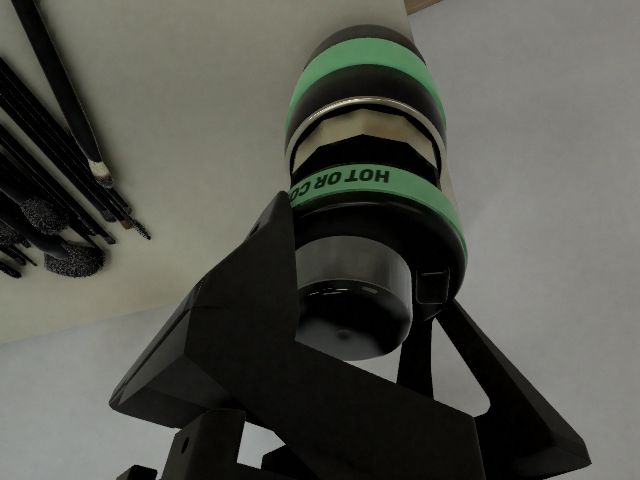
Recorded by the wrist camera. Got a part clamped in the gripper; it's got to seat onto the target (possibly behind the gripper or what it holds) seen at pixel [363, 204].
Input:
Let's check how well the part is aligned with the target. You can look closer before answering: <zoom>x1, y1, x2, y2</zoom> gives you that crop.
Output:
<zoom>210, 80, 510, 380</zoom>
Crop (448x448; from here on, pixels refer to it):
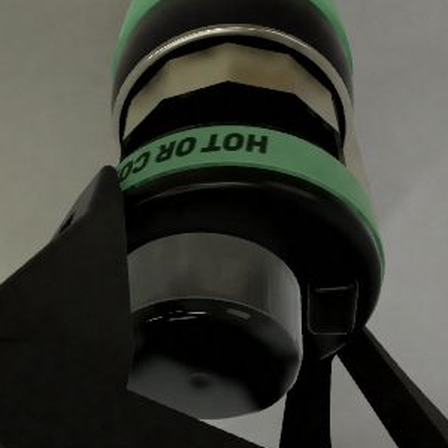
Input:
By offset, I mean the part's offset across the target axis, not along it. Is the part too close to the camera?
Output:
No.
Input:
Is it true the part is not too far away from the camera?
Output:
No
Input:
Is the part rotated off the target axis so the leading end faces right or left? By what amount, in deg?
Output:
0°
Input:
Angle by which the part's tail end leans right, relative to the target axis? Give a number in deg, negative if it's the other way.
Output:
0
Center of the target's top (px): (229, 185)
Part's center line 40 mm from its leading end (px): (226, 356)
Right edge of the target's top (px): (347, 184)
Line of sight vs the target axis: 39°
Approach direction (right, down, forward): [0.08, -0.69, 0.72]
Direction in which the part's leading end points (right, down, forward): [0.08, -0.70, 0.71]
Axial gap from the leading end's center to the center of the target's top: 15.8 mm
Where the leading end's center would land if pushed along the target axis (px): (227, 195)
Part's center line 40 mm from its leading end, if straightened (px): (227, 356)
